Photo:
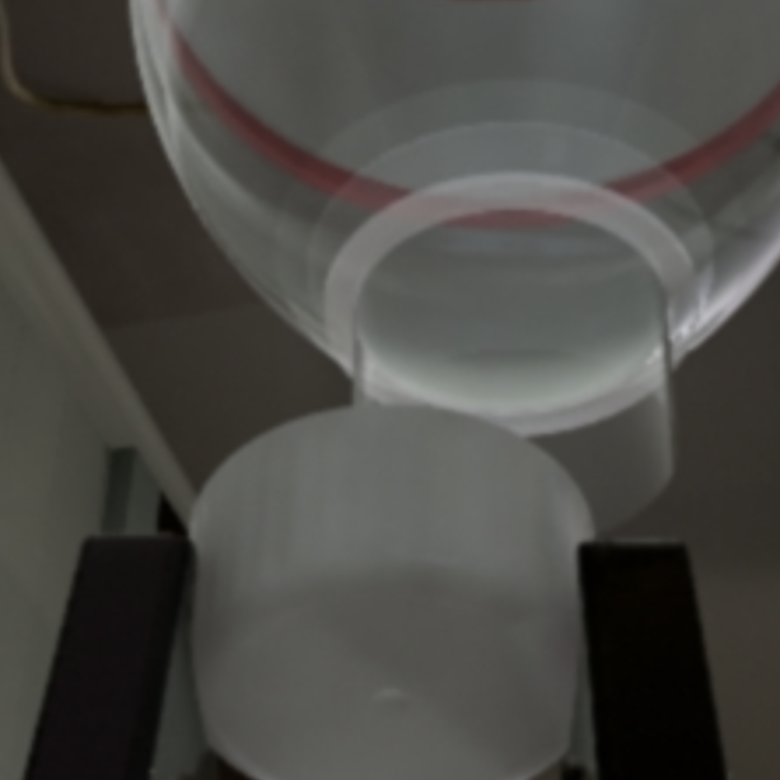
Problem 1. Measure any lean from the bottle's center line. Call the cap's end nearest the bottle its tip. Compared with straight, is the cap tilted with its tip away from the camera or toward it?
It's tilted with its tip away from the camera.

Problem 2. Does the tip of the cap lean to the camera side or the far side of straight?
It leans to the far side, by 7°.

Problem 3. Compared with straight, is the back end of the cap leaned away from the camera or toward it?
Toward the camera

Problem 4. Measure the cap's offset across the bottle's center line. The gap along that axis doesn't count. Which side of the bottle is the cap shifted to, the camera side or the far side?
The camera side, 3 mm.

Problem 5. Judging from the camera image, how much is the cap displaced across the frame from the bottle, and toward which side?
8 mm toward the left

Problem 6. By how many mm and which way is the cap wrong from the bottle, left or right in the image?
8 mm left
